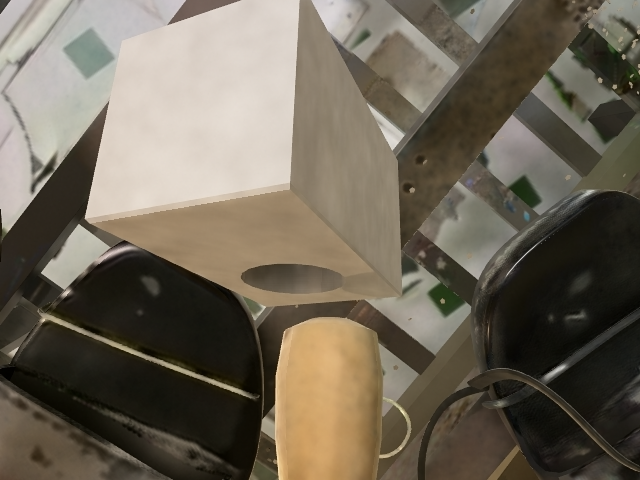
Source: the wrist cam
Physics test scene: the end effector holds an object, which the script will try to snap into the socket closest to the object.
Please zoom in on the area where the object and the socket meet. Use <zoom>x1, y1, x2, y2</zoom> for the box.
<zoom>200, 170, 510, 480</zoom>
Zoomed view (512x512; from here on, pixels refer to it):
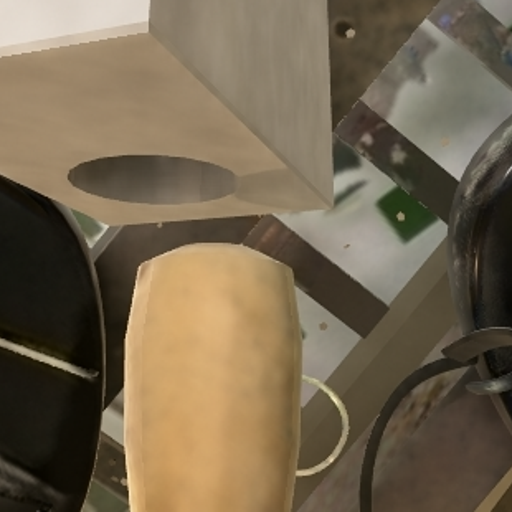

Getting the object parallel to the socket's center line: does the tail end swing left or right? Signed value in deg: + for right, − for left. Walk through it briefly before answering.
Leading end at x=216, y=250
20 mm back along its center line: x=212, y=412
If it were straight, that would be at x=213, y=412
The difference has a component of 0.6 px left
At about 8.16 px/mm, that's 0.6 / 8.16 = 0.1 mm
Its tail end leans asin(0.1 / 20) = 0° that way
Answer: 0

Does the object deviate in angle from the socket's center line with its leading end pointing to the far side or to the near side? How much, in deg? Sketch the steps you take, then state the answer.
If it were straight, the object would be seen about 78° from end-on
It's seen about 78° from end-on
Its tail end leans 78 - 78 = 0°
Answer: 0 degrees

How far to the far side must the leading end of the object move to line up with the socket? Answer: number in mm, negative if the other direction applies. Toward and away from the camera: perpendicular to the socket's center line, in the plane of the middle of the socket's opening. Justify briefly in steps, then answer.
Leading end at x=216, y=250, socket at x=154, y=182
Gap along the axis ≈ 10.0 mm
Pushed straight in, it lands at x=217, y=177
Its miss has a component of 6.3 px to the near side
Scale that way ≈ 2.08 px/mm
Offset = 6.3 / 2.08 = 3.0 mm
Answer: 3.0

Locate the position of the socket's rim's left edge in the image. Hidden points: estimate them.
x=67, y=179

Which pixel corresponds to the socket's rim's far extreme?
x=156, y=204

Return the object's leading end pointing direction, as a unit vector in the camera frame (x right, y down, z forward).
[0.03, -0.93, 0.36]

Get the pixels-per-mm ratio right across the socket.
7.2
